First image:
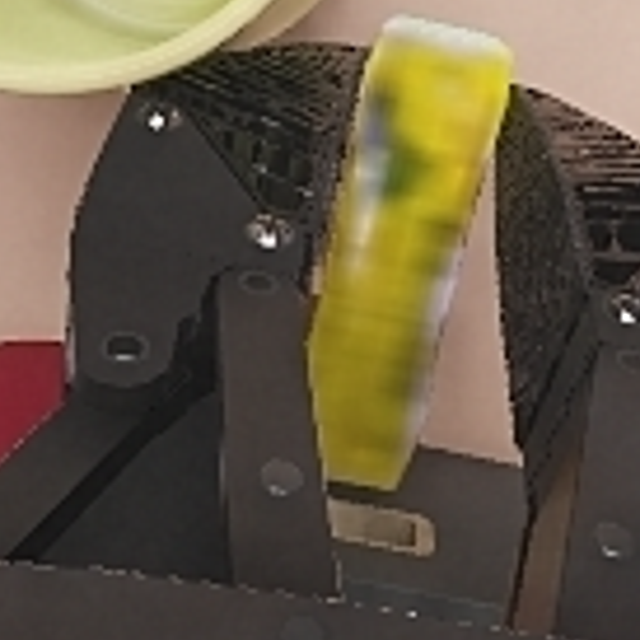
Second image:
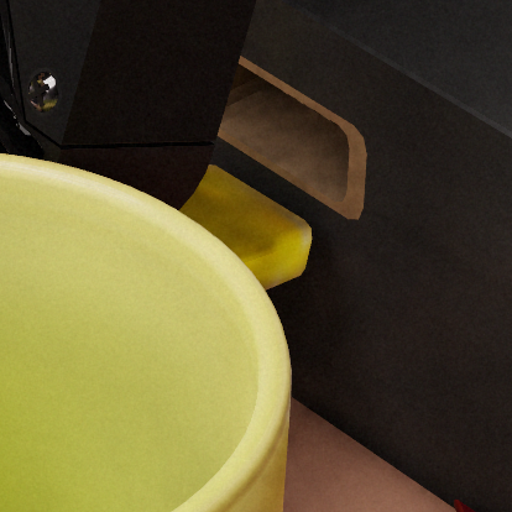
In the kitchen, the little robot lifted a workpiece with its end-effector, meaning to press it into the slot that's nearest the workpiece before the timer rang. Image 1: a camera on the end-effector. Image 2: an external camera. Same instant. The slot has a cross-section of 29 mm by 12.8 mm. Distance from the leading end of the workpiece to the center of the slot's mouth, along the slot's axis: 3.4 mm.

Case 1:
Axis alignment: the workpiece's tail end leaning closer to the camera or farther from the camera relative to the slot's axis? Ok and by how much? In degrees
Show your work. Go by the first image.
If it were straight, the workpiece would be seen about 66° from end-on
It's seen about 51° from end-on
Its tail end leans 66 - 51 = 15° closer to the camera, so its leading end points farther from the camera
=> closer, 15°
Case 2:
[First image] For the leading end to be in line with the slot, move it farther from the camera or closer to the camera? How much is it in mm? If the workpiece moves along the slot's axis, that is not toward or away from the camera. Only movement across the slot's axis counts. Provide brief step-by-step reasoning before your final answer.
The first image: leading end at (344,471), slot at (342,519)
The second image: leading end at (258,218), slot at (275,125)
Let g be the gap along the axis, d the offset away from the first image's camera, and s the offset to the right in the first image
s ≈ -1.7 mm
In the first image it looks 9.2 mm out along the axis: 0.9 g + 0.44 d = 9.2
In the second image it looks 10.7 mm across the axis (down is positive): 0.67 d - 0.74 s = 10.7
Solving: g = 3.3 mm, d = 14.1 mm
=> closer, 14.1 mm
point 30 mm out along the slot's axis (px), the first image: (376,372)
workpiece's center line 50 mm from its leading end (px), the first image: (394,257)
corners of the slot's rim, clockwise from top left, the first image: (270,489), (415,518), (417,549), (263,519)
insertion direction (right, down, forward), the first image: [-0.23, 0.95, 0.23]
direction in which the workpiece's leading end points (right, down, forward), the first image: [-0.22, 0.85, 0.47]
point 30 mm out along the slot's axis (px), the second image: (116,205)
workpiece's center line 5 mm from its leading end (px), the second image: (234,224)
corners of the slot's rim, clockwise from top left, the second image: (207,44), (350,132), (345,208), (204,118)
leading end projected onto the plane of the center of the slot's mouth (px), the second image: (275,209)
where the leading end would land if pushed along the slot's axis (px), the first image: (340,486)
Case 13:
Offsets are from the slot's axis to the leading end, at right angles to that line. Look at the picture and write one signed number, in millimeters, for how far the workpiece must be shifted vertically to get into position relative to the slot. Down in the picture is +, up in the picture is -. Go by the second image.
-10.6 mm
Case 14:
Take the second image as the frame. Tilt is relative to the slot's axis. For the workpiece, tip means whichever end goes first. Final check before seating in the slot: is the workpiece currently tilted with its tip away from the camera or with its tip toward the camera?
It is tilted with its tip 11° away from the camera.
